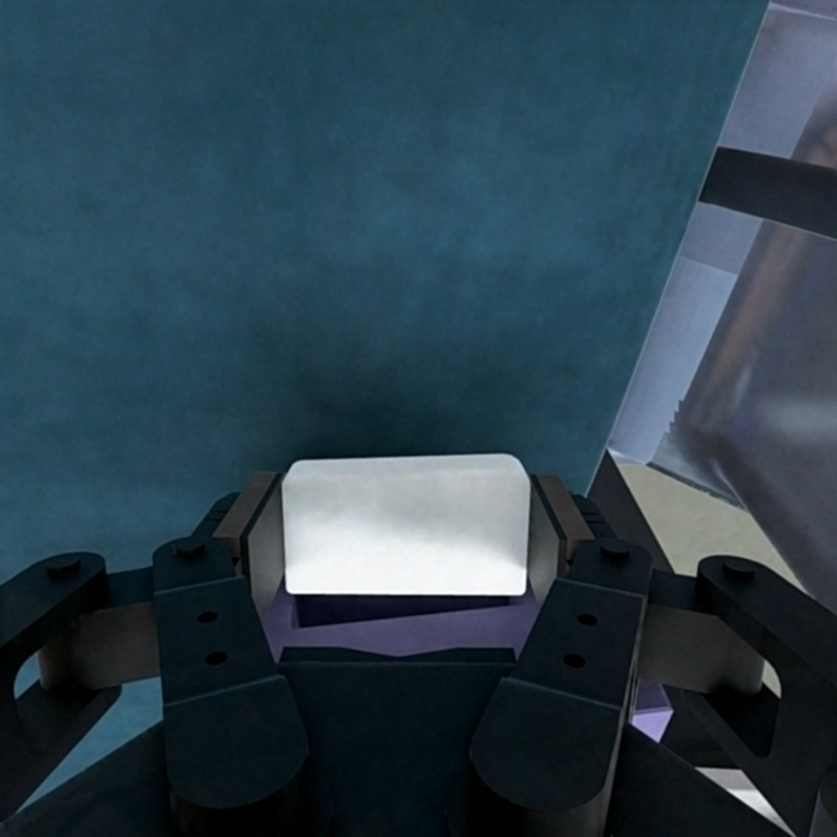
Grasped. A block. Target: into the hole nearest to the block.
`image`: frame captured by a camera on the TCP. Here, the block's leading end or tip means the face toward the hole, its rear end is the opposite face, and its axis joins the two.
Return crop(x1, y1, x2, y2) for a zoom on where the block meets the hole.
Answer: crop(160, 300, 560, 700)
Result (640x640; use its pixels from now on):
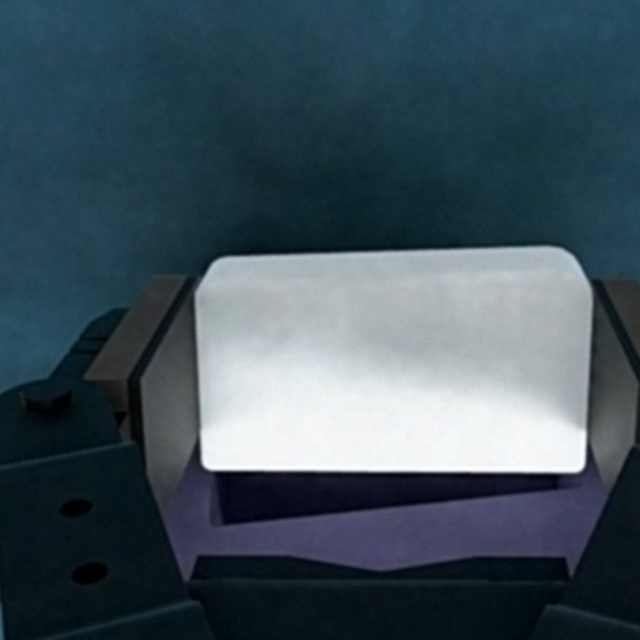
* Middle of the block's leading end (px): (394, 453)
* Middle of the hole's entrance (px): (395, 472)
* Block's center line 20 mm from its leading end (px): (394, 329)
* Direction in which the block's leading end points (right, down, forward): [-0.01, 0.97, 0.25]
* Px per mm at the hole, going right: 6.5
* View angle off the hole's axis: 37.2°
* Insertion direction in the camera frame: [0.00, 0.79, 0.61]
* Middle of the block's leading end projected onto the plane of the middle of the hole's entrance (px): (394, 475)
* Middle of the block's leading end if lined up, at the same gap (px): (395, 450)

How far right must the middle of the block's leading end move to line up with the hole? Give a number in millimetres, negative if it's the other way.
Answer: 0

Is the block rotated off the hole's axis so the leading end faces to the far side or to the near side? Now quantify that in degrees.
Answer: Near side, 23.5°

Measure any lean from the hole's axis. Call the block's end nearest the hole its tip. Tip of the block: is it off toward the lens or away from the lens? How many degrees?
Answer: Toward the lens, 23.5°

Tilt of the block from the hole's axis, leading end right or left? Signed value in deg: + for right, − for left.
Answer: -0.8

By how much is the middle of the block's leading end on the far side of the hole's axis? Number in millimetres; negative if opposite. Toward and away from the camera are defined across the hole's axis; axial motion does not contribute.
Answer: -1

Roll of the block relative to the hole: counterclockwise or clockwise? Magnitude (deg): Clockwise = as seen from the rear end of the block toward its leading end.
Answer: Clockwise, 7.5°

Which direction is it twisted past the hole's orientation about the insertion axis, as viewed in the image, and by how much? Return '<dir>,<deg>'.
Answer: clockwise,7.5
